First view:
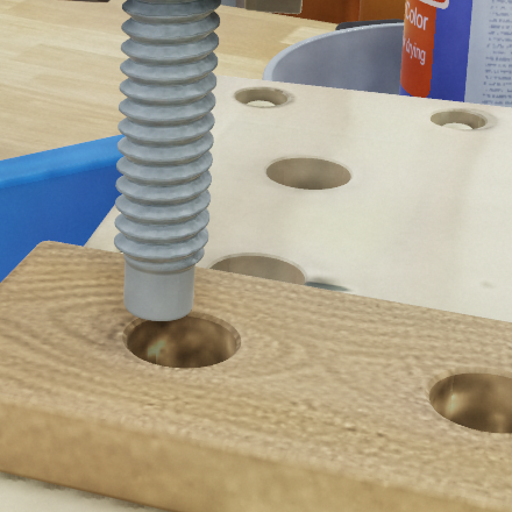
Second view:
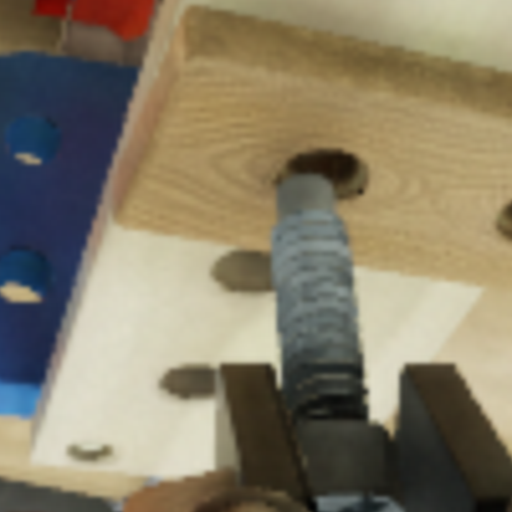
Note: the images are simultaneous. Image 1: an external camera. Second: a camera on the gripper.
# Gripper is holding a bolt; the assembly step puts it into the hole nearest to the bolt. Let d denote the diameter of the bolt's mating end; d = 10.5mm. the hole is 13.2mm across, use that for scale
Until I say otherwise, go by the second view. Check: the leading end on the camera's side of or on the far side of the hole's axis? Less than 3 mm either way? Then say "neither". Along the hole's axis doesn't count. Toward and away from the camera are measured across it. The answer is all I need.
neither
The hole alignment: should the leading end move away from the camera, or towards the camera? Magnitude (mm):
away, 2.1 mm
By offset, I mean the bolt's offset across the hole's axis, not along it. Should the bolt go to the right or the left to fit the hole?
It should go to the right.
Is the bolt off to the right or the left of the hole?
It's off to the left.
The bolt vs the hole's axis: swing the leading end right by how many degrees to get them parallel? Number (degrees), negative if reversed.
+1
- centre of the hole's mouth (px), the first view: (181, 338)
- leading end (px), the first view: (158, 307)
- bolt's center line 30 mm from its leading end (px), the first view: (168, 71)
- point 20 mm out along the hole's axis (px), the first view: (185, 184)
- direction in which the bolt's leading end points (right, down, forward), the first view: [-0.02, 0.96, 0.29]
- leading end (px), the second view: (304, 189)
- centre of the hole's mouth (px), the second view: (322, 179)
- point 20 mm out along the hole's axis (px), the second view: (332, 295)
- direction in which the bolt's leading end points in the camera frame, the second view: [0.01, -0.79, 0.61]
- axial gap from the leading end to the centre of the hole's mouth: 3.1 mm
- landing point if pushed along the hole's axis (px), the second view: (303, 172)
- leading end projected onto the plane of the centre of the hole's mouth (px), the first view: (157, 330)
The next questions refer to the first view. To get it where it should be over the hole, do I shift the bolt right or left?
right
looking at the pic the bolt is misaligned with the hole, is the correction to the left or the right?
to the right
